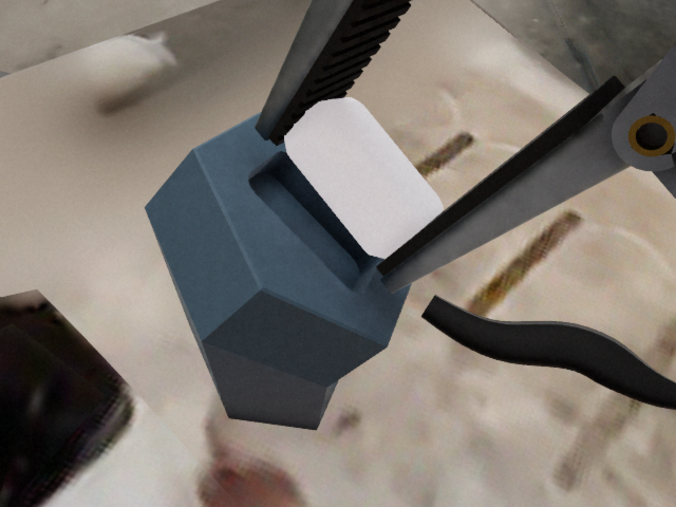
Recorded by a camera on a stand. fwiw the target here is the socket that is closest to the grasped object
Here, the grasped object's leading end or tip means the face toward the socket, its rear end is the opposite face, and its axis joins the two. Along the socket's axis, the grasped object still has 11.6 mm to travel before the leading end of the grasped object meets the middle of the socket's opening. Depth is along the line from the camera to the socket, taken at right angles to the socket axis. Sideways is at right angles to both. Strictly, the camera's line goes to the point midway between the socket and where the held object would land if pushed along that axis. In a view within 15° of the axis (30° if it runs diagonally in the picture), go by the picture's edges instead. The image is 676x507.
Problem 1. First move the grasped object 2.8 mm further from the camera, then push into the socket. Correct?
No. Roll the grasped object 12° anticlockwise, as seen from its rear end. Then make that move, and guide it straight in.

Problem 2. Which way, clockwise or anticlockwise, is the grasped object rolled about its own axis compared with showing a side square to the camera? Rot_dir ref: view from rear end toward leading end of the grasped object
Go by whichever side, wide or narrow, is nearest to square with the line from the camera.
Clockwise

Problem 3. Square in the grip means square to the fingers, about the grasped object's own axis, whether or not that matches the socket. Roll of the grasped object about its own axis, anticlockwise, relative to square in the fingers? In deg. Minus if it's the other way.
-1

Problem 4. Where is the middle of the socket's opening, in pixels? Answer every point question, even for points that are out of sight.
(320, 219)

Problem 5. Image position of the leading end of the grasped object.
(344, 195)

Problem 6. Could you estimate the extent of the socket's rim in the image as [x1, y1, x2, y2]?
[241, 146, 385, 300]

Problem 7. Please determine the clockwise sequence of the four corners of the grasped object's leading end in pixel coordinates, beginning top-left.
(276, 146), (320, 136), (404, 239), (371, 264)

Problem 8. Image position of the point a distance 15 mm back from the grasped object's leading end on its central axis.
(383, 158)

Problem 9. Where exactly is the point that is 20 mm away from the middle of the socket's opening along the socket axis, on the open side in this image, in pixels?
(370, 173)

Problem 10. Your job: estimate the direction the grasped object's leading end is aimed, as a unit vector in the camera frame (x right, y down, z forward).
[-0.65, 0.56, 0.52]

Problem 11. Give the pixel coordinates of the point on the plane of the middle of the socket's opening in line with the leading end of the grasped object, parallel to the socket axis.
(315, 221)
